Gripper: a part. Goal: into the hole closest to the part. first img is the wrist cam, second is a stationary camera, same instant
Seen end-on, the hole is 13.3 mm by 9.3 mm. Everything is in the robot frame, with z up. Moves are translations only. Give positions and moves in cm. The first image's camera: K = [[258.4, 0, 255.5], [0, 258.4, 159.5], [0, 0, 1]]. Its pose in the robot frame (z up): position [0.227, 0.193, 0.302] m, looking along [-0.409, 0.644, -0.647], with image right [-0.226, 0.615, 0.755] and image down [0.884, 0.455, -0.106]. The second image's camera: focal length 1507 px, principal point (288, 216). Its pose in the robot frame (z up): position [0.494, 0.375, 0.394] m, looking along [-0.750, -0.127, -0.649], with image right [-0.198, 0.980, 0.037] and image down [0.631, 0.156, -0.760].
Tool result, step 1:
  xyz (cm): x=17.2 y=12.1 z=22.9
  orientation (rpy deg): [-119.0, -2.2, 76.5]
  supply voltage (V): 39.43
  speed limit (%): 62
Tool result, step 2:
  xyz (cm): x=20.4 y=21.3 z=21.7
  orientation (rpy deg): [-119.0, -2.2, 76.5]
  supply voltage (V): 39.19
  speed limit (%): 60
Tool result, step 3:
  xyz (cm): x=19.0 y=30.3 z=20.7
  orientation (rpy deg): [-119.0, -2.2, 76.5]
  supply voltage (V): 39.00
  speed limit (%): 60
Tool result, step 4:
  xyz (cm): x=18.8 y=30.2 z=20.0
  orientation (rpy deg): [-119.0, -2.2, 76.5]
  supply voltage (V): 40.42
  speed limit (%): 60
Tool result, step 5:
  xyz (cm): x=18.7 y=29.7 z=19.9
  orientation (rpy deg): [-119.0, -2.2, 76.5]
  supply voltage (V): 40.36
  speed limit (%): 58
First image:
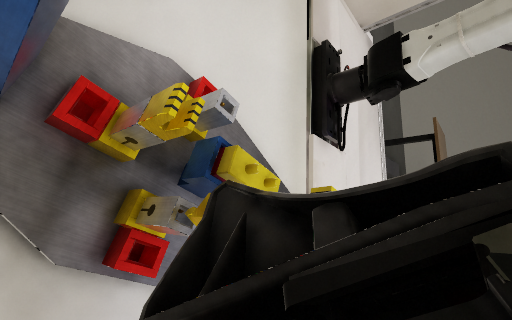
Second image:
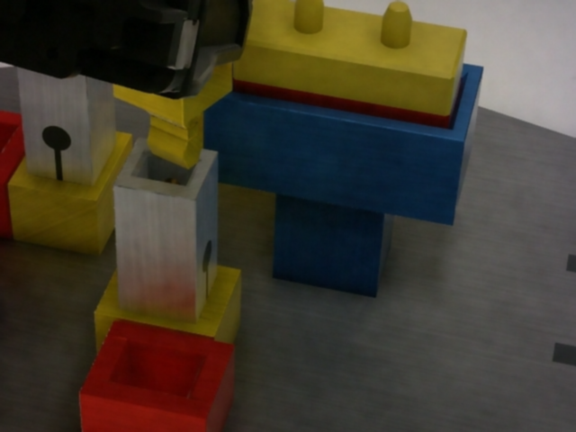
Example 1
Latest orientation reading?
[-119.0, -2.2, 76.5]
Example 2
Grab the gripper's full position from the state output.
x=18.7 y=29.7 z=19.9
